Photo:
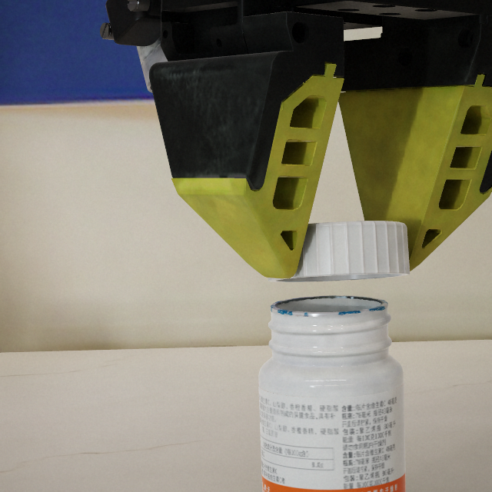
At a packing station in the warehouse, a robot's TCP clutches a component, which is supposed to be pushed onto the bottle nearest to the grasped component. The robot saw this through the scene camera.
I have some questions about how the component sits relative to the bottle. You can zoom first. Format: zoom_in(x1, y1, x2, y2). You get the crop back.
zoom_in(190, 110, 460, 380)
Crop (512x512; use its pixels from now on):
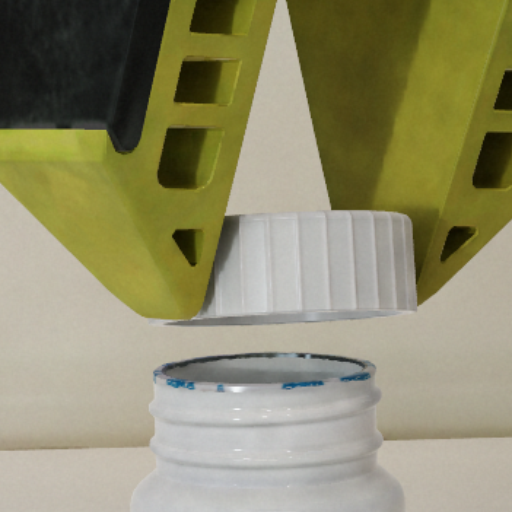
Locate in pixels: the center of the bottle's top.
(264, 367)
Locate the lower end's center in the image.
(282, 318)
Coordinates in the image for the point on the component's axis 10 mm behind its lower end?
(279, 255)
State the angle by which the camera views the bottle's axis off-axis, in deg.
81
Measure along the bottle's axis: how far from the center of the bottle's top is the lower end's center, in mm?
8.4 mm
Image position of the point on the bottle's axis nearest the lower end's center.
(263, 315)
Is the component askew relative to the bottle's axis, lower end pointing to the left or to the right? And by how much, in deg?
1° right
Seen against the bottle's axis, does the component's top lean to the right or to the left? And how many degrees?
1° left
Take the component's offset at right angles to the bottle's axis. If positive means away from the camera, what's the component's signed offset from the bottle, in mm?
-5.1 mm
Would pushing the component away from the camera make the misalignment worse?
No
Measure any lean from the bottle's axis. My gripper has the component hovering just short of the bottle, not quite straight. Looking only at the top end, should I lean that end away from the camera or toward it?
Toward the camera.
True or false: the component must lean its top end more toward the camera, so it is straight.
True
